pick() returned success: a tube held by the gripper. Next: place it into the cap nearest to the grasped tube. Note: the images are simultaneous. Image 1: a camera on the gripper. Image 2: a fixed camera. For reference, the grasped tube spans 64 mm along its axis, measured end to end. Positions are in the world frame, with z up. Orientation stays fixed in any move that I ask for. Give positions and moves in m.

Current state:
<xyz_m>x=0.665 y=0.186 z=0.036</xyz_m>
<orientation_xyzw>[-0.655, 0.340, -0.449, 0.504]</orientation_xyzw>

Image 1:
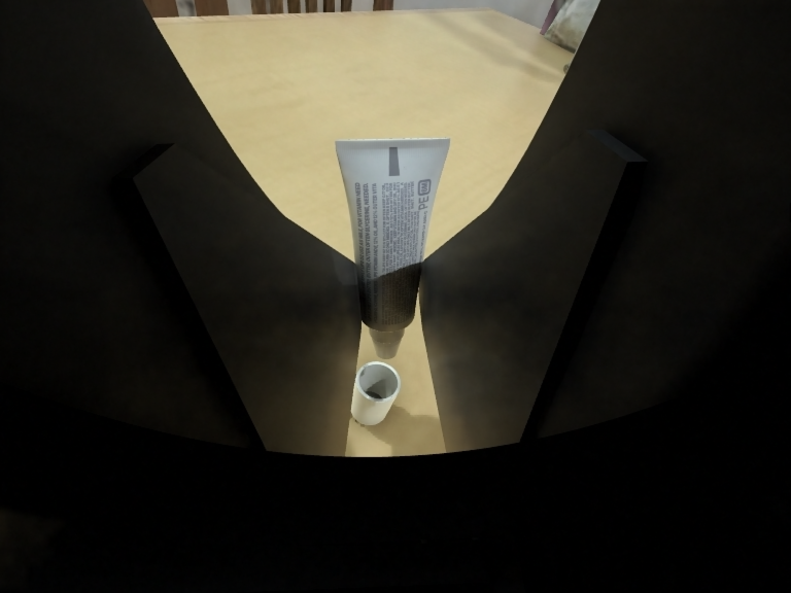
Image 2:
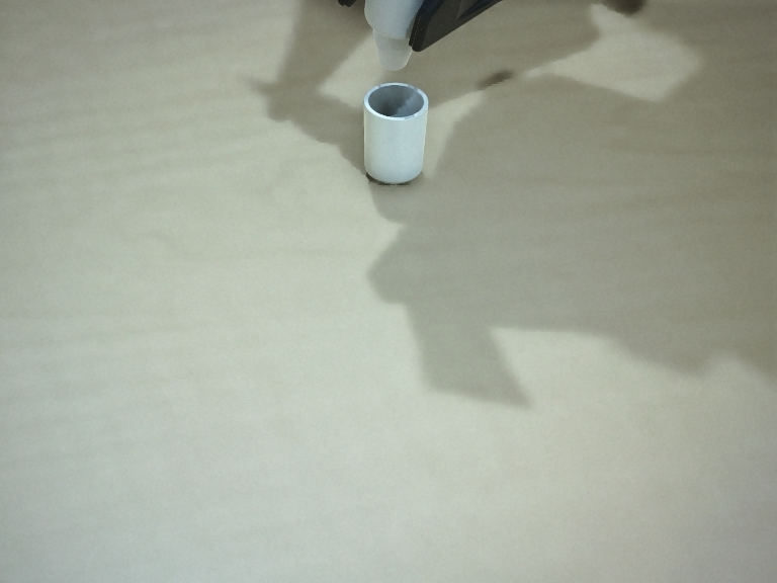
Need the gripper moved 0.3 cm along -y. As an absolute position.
x=0.665 y=0.183 z=0.036
